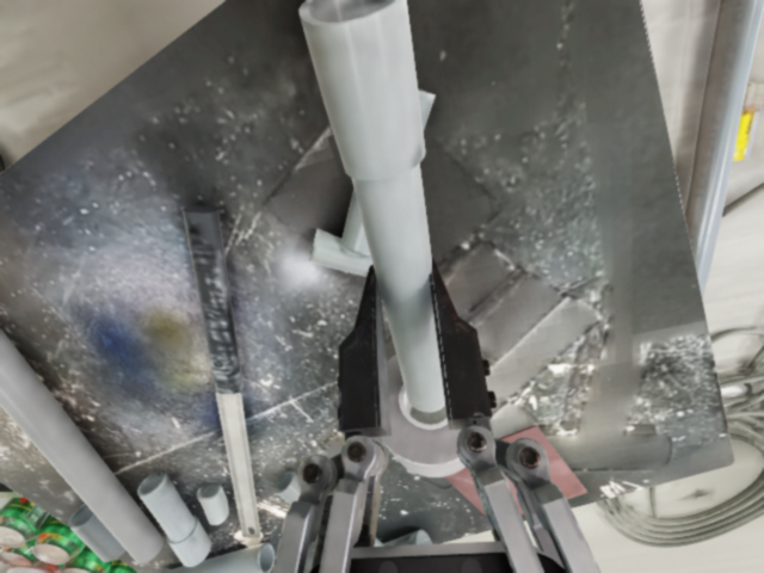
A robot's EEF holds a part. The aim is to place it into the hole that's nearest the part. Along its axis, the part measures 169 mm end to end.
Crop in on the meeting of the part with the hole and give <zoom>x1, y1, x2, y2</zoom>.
<zoom>350, 290, 520, 460</zoom>
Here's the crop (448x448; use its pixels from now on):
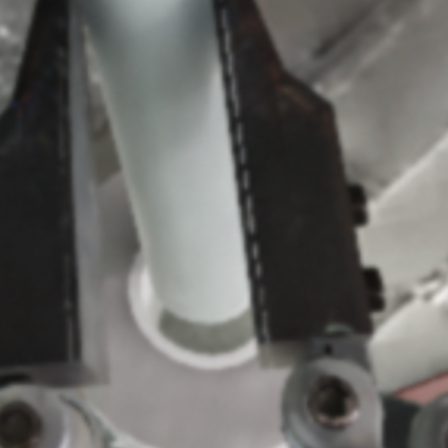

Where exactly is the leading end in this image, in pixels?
(203, 277)

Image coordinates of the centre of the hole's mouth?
(206, 289)

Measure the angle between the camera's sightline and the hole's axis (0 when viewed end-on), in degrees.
16°

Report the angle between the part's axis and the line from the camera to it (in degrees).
31°

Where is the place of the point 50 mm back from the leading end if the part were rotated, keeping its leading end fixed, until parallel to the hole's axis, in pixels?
(185, 185)

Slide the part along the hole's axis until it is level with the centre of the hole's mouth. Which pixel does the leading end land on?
(206, 293)

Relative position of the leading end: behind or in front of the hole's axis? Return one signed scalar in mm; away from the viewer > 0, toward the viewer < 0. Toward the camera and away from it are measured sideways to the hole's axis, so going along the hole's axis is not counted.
-0.9

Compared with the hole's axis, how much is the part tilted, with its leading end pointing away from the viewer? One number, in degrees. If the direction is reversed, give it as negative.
-15

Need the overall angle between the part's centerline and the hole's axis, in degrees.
15°
